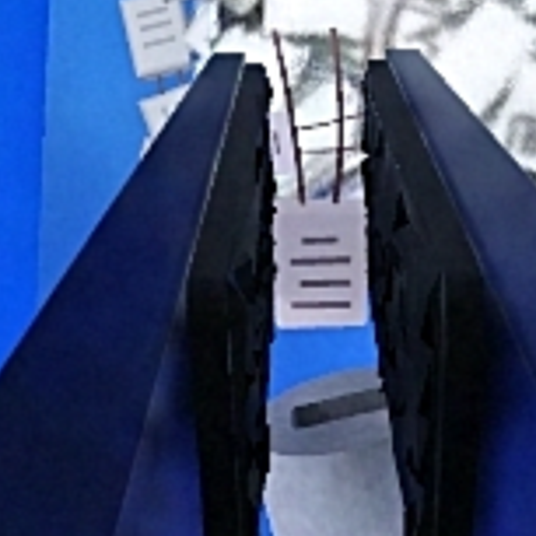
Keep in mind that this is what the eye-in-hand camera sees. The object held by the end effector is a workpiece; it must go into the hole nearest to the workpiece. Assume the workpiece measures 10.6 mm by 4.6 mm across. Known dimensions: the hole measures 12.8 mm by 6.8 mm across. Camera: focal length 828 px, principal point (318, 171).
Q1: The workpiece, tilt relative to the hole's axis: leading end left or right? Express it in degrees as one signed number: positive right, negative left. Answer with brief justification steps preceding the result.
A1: Leading end at (321, 318)
30 mm back along its center line: (316, 69)
If it were straight, that would be at (260, 69)
The difference has a component of 52.3 px right
At about 9.15 px/mm, that's 52.3 / 9.15 = 5.7 mm
Its tail end leans asin(5.7 / 30) = 11° that way, so its leading end points left
Answer: -11
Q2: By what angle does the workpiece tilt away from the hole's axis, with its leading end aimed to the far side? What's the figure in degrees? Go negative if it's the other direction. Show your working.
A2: If it were straight, the workpiece would be seen about 73° from end-on
It's seen about 59° from end-on
Its tail end leans 73 - 59 = 14° to the near side, so its leading end points to the far side
Answer: 14
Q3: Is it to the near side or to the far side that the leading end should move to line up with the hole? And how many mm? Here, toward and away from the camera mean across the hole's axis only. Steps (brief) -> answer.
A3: Leading end at (321, 318), hole at (342, 406)
Gap along the axis ≈ 11.9 mm
Pushed straight in, it lands at (343, 412)
Its miss has a component of 5.7 px to the near side
Scale that way ≈ 3.39 px/mm
Offset = 5.7 / 3.39 = 1.7 mm
Answer: 1.7 mm to the far side
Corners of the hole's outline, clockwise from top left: (291, 407), (390, 383), (397, 405), (291, 430)
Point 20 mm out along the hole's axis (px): (304, 250)
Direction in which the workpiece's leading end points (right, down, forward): [0.02, 0.94, 0.35]
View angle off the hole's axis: 67°
